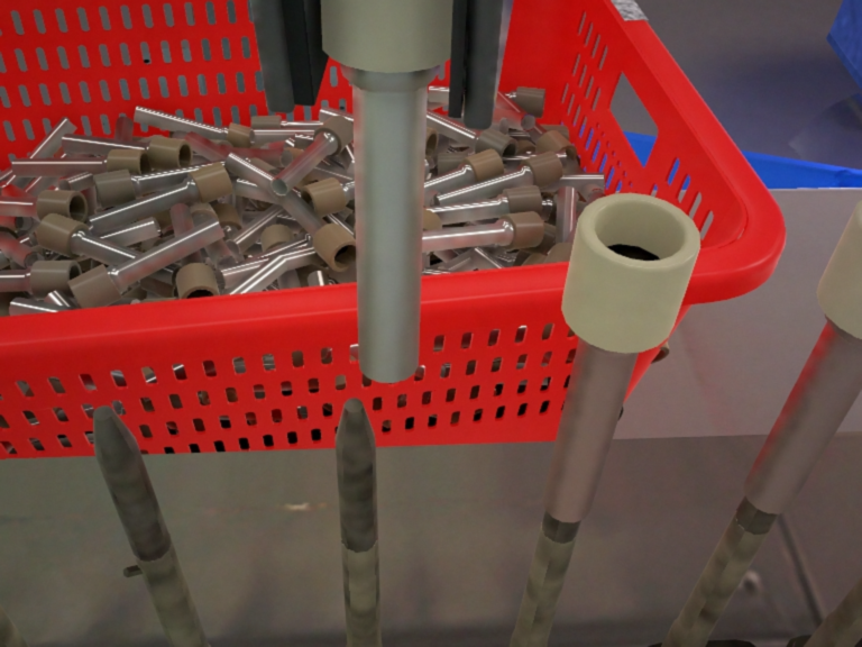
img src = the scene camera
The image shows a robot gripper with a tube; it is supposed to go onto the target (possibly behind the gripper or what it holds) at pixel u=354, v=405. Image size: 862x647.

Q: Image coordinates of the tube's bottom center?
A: (388, 363)
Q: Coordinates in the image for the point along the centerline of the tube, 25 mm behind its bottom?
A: (389, 261)
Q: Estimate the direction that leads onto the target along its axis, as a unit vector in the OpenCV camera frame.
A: [-0.04, 0.69, 0.72]
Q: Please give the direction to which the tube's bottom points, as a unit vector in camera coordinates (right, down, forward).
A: [-0.03, 0.79, 0.62]
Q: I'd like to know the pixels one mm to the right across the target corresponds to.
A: 4.8
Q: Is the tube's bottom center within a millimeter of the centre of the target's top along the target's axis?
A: No
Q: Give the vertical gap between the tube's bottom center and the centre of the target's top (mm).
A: 9.7
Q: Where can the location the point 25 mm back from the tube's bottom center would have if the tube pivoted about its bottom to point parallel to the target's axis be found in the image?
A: (388, 272)
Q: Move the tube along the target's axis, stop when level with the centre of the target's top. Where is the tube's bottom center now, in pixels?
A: (388, 393)
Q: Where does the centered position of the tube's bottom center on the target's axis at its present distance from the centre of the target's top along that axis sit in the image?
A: (352, 374)
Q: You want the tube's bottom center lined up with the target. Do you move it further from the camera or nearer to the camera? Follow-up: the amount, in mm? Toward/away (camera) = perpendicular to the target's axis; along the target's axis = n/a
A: 2.8 mm nearer
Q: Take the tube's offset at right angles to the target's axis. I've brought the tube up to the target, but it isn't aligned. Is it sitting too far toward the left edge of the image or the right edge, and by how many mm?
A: The right edge, 7.2 mm
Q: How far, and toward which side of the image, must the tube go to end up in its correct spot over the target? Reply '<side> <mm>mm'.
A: left 7.2mm
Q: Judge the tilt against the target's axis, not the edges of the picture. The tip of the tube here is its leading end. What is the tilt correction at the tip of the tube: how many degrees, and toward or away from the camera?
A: 8° away from the camera
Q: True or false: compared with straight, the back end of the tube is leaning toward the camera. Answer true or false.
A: false
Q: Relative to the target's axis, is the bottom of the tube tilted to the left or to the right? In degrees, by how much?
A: 0°
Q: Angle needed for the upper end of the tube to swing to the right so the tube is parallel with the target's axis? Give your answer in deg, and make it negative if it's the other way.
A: 0
